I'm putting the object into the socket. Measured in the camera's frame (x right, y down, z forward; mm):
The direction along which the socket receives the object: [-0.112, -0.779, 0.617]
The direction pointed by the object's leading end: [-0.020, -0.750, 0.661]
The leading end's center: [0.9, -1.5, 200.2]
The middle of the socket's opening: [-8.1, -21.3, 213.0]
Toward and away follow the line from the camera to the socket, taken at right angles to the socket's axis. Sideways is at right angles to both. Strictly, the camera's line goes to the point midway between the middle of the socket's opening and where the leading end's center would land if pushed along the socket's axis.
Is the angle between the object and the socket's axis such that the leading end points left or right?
Right

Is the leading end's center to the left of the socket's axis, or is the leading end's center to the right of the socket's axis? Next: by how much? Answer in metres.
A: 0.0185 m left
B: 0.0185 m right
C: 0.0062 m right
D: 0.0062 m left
C

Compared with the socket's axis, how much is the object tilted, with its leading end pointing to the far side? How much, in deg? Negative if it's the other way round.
3.4

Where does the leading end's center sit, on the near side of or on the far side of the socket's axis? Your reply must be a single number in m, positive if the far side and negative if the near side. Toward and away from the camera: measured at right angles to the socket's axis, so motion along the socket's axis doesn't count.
0.0027
